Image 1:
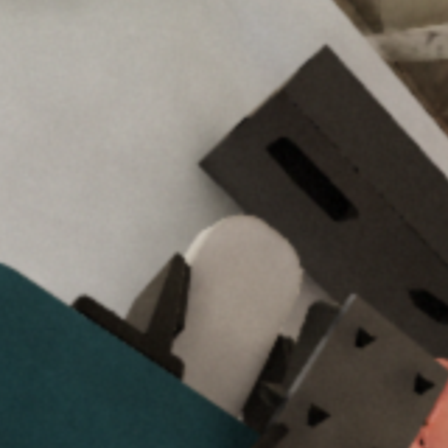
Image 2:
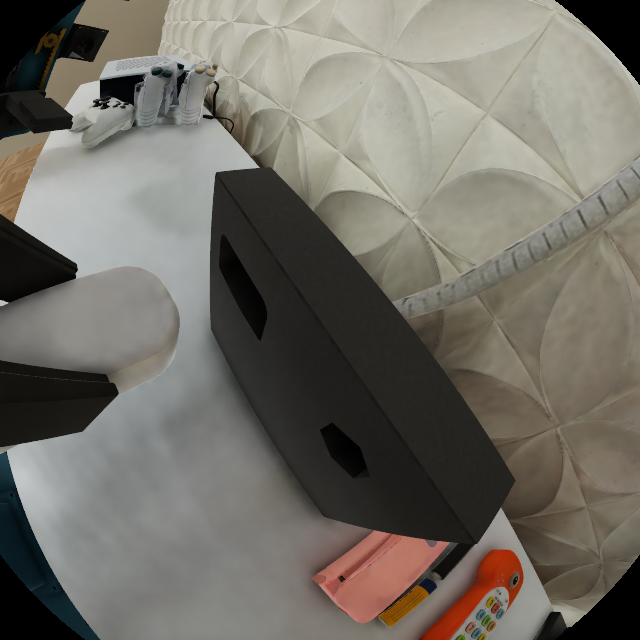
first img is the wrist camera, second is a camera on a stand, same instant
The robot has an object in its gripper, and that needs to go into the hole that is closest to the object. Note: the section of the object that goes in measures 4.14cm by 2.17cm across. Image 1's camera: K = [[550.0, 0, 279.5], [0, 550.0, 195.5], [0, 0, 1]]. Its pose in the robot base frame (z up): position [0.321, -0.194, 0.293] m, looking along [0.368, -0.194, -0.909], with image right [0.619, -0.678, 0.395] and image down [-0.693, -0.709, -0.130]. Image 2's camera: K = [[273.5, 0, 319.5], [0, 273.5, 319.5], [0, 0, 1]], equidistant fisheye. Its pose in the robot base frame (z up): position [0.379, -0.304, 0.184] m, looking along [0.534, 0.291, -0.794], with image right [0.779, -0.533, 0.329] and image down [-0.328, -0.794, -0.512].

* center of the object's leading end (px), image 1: (264,234)
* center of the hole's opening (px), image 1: (311,181)
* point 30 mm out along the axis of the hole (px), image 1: (266,234)
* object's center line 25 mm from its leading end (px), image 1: (235,287)
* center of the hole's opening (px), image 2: (239,285)
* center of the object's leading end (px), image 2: (169,307)
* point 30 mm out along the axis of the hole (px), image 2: (171,308)
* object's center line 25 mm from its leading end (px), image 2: (110,328)
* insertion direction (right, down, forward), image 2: [0.78, -0.33, 0.53]
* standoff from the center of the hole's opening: 30.5 mm
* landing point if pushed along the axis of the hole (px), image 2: (238,284)
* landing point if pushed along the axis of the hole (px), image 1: (311,181)

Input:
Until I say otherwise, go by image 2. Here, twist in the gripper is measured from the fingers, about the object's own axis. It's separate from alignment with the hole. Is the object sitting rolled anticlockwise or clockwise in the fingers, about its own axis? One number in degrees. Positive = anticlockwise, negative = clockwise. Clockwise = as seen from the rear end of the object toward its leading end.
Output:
+1.2

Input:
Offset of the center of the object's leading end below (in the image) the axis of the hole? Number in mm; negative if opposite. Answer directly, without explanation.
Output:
-0.4

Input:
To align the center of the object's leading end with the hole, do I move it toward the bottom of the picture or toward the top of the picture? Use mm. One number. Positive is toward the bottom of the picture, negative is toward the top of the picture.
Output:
+0.4

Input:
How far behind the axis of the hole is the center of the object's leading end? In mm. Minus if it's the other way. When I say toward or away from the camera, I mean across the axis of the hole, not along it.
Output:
0.0

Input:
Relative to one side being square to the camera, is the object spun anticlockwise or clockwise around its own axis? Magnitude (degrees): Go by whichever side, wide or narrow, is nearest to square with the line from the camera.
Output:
34.5° anticlockwise

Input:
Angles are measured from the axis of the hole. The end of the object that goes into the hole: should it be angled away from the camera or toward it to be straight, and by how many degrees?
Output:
Toward the camera, 15.1°

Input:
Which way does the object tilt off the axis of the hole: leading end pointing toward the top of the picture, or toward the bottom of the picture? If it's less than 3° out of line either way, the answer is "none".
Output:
none

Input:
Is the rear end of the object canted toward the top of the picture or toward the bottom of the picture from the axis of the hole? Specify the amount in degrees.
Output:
0.5° up

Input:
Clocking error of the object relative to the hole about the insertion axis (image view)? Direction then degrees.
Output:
CW 1.8 deg

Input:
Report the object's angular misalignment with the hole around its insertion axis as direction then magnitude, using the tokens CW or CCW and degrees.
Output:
CW 1.8

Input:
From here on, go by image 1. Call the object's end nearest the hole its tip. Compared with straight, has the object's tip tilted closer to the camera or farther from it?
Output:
Farther from the camera.

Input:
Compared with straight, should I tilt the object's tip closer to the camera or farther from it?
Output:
Closer to the camera.

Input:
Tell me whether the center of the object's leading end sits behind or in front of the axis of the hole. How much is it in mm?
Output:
0.3 mm in front
